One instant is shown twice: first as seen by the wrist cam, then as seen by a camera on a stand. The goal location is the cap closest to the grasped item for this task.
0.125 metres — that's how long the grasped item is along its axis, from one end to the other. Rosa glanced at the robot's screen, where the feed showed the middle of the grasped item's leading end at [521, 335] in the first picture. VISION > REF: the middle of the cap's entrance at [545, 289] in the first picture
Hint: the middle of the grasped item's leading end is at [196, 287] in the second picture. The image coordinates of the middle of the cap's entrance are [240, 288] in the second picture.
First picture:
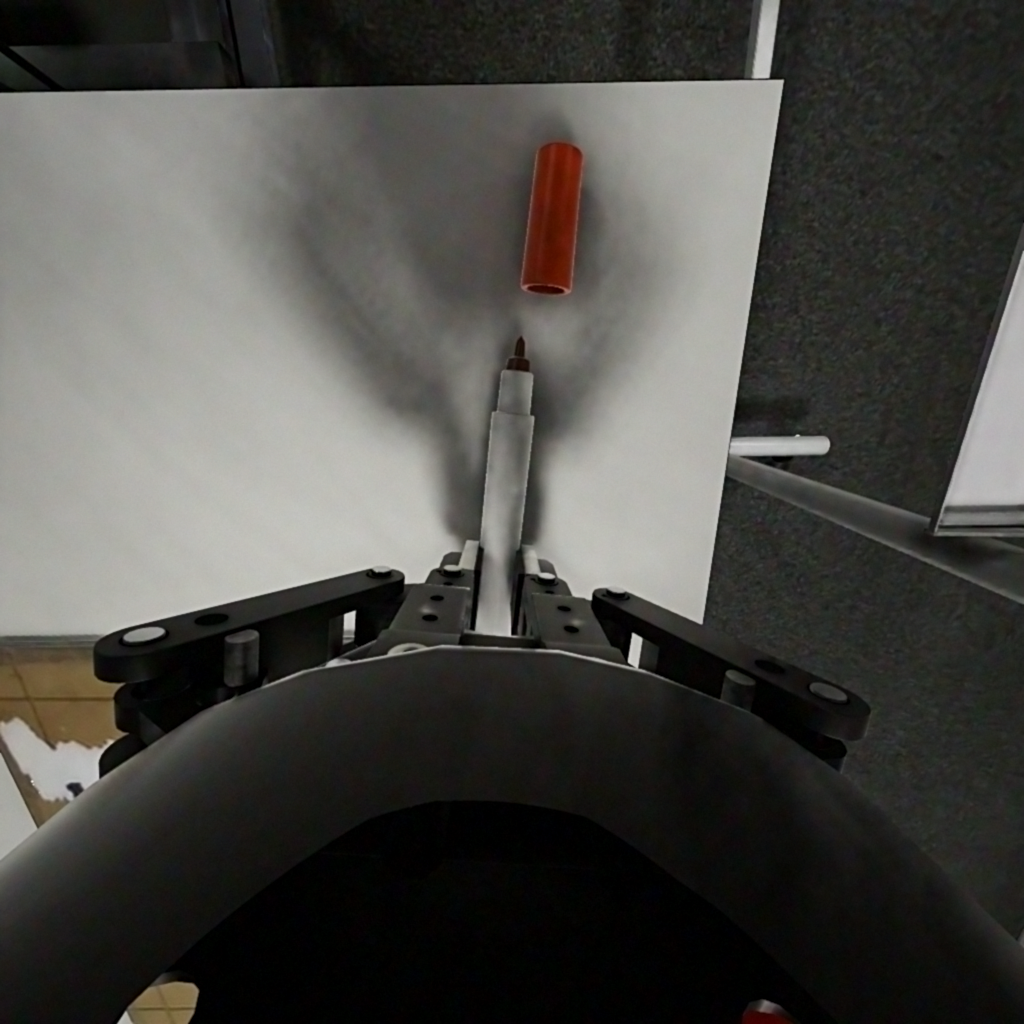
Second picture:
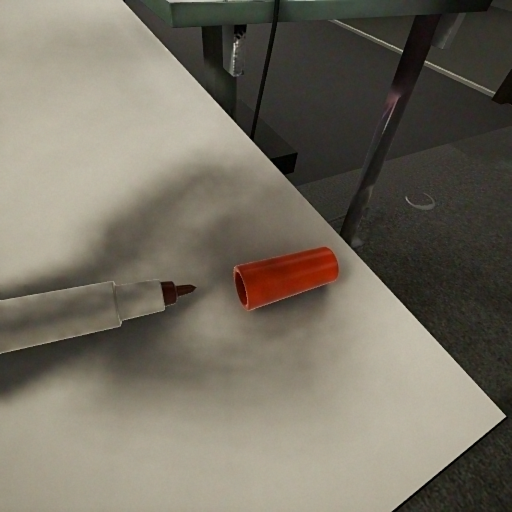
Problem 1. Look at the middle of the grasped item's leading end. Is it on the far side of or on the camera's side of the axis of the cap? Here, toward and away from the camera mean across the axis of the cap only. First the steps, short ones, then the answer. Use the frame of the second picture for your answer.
The second picture: leading end at [196, 287], cap at [240, 288]
The first picture: leading end at [521, 335], cap at [545, 289]
Let g be the gap along the axis, d the offset away from the second picture's camera, and s the offset downward in the second picture
s ≈ -4.5 mm
In the second picture it looks 14.8 mm out along the axis: 0.98 g + 0.22 d = 14.8
In the first picture it looks -6.6 mm across the axis (right is positive): -0.6 d + 0.8 s = -6.6
Solving: g = 14.0 mm, d = 5.0 mm
Final answer: far side
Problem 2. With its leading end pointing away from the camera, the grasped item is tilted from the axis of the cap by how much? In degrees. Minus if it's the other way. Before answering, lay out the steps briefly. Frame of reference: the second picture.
If it were straight, the grasped item would be seen about 85° from end-on
It's seen about 81° from end-on
Its rear end leans 85 - 81 = 4° towards the camera, so its leading end points away from the camera
Final answer: 4
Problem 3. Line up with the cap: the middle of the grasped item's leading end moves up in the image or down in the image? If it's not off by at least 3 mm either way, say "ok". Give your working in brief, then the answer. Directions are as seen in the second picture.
Leading end at [196, 287], cap at [240, 288]
Gap along the axis ≈ 14.1 mm
Pushed straight in, it lands at [234, 277]
Its miss has a component of 12.4 px up in the image
Scale that way ≈ 2.78 px/mm
Offset = 12.4 / 2.78 = 4.5 mm
Final answer: down
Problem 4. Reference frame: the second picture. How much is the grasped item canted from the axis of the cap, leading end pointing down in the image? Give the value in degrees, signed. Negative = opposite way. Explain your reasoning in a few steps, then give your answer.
Leading end at [196, 287]
50 mm back along its center line: [30, 320]
If it were straight, that would be at [36, 330]
The difference has a component of 10.4 px up in the image
At about 3.31 px/mm, that's 10.4 / 3.31 = 3.1 mm
Its rear end leans asin(3.1 / 50) = 4° that way, so its leading end points down in the image
Final answer: 4
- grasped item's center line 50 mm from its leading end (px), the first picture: [506, 481]
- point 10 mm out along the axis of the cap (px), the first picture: [542, 323]
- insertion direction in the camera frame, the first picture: [0.09, -0.95, -0.31]
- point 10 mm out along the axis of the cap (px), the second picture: [213, 296]
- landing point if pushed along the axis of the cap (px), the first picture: [525, 288]
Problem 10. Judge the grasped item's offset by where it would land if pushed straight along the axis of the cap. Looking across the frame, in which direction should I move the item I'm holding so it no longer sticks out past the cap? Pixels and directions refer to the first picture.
To the right.
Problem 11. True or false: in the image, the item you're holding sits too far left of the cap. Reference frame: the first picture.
True
